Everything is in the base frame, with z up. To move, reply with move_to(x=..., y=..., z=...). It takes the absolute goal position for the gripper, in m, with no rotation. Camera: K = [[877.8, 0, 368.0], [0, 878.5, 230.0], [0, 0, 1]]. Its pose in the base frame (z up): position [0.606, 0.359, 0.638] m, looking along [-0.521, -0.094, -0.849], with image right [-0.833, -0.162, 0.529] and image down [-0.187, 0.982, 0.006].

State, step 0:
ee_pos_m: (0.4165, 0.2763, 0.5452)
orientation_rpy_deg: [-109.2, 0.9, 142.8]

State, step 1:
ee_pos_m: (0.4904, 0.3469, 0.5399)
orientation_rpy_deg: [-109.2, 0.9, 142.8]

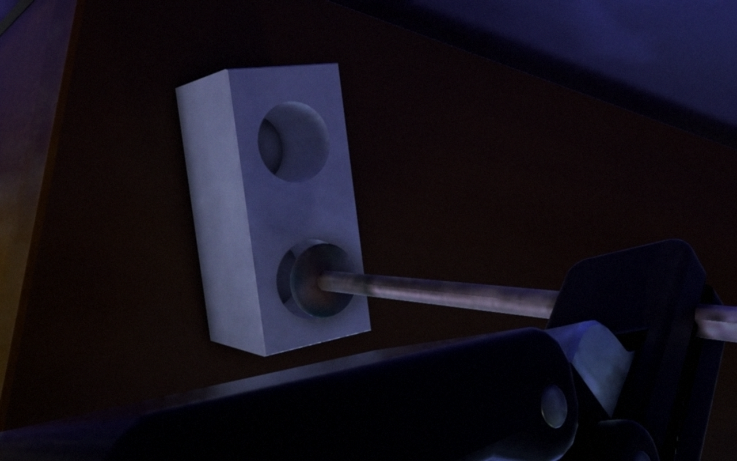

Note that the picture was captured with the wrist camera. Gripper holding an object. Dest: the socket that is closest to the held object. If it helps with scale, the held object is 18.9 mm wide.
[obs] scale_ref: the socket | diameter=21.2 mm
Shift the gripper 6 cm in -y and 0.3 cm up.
move_to(x=0.4904, y=0.2869, z=0.5429)

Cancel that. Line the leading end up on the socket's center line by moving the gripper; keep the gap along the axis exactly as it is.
move_to(x=0.4884, y=0.3468, z=0.5399)

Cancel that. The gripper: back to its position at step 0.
move_to(x=0.4165, y=0.2763, z=0.5452)

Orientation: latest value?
[-109.2, 0.9, 142.8]
